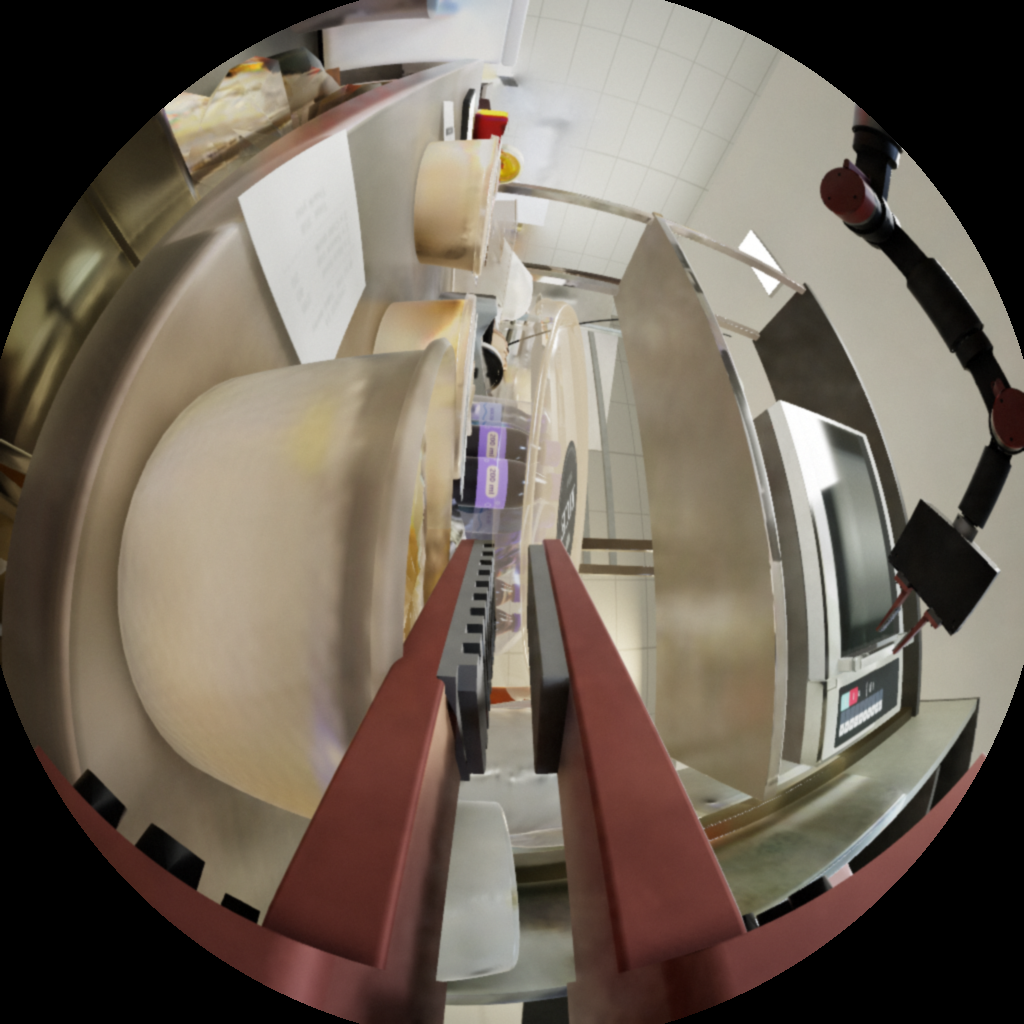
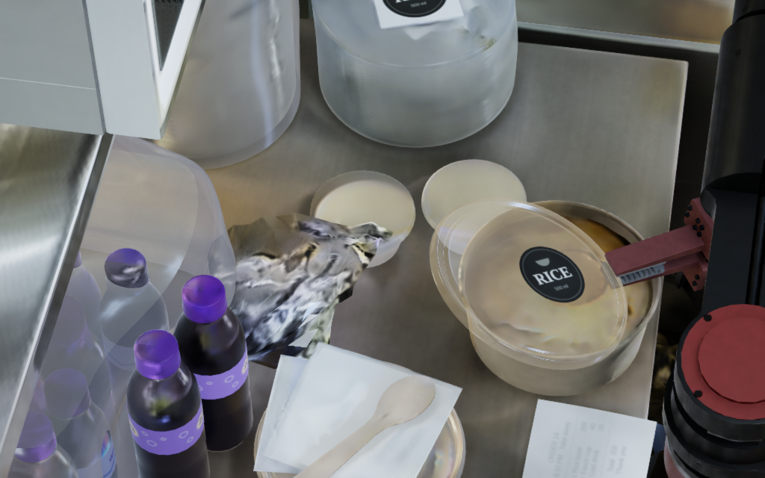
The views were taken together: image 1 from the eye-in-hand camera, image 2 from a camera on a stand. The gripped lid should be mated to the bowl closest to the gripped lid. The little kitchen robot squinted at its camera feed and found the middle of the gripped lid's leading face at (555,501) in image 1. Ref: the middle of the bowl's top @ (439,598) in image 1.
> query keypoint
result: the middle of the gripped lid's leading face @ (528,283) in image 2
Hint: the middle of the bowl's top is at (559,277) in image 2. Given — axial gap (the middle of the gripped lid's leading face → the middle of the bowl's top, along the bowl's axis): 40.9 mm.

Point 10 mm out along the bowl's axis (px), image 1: (472,600)
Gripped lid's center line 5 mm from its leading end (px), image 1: (568,502)
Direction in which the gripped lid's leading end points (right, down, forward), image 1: [-0.96, -0.08, 0.27]
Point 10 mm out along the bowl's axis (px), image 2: (560,268)
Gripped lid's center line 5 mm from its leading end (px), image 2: (531,278)
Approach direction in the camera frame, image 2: [0.01, 0.62, 0.78]
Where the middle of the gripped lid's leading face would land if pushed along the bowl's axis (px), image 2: (526,318)
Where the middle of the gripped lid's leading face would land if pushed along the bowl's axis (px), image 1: (448,494)
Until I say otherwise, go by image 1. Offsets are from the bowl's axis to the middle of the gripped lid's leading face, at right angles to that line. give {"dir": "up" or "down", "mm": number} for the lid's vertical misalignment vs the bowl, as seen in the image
{"dir": "up", "mm": 34.9}
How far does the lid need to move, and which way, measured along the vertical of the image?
34.9 mm toward the bottom
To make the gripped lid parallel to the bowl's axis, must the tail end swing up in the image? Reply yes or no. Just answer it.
Yes
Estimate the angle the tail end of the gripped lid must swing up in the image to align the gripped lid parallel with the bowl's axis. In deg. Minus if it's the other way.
3
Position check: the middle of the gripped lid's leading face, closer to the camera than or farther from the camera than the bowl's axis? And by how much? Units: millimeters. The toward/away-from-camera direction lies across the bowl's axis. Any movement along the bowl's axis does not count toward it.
Farther, 27.0 mm
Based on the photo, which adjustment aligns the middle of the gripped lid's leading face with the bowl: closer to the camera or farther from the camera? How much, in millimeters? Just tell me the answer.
Closer, 27.0 mm
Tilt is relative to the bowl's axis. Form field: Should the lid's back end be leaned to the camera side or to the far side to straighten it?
The back end should be leaned 23° to the far side.
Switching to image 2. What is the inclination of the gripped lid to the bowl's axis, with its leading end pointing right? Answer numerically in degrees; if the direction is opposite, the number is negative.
-22
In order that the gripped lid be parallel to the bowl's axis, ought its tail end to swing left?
Yes
